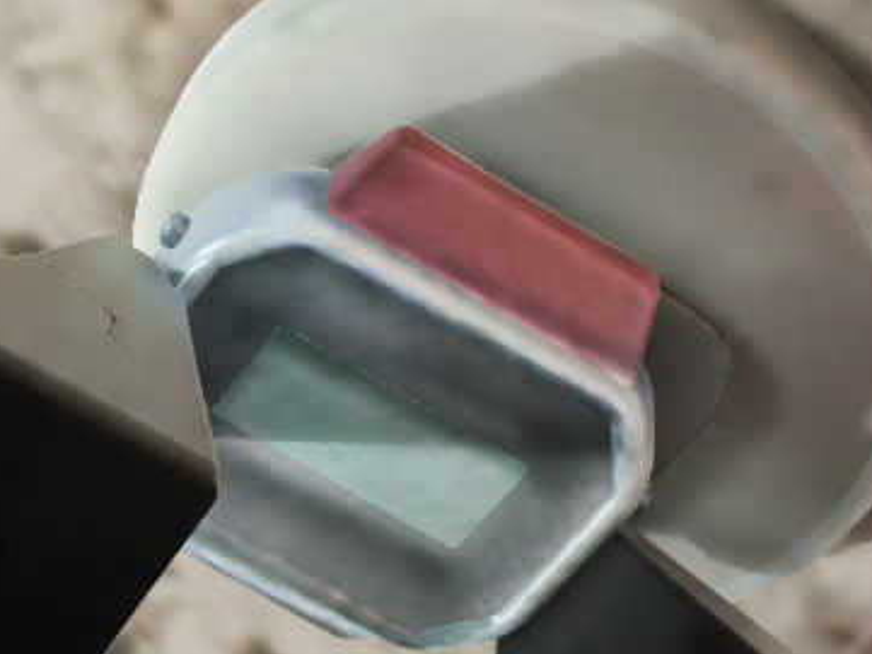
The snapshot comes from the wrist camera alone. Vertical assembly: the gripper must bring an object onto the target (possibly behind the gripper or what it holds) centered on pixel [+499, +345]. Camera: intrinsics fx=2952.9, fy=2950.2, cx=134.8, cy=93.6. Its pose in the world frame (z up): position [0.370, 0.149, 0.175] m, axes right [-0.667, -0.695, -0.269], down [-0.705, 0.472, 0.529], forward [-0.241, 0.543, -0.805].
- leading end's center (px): (372, 382)
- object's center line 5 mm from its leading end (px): (365, 428)
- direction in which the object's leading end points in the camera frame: [0.15, -0.53, 0.83]
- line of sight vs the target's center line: 38 deg
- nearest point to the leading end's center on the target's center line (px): (476, 426)
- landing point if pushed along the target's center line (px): (398, 303)
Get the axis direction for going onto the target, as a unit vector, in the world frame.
[0.00, 0.00, -1.00]
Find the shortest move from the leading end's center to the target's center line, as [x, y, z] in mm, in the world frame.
[-6.7, -3.7, 0.0]
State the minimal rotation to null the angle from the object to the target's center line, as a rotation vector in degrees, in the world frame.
[-6, 4, 0]
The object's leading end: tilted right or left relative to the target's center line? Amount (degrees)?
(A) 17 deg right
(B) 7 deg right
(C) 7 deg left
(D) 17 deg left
C
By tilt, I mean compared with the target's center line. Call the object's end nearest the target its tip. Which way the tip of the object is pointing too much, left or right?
It points too much to the left.
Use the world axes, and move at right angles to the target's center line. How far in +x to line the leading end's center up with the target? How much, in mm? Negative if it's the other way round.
-6.7
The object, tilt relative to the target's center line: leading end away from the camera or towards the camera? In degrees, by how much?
2 deg away
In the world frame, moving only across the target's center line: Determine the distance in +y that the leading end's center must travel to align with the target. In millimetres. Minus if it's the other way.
-3.7
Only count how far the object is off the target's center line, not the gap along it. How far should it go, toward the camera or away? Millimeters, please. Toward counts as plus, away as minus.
-0.9 mm
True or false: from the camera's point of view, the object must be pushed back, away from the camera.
True
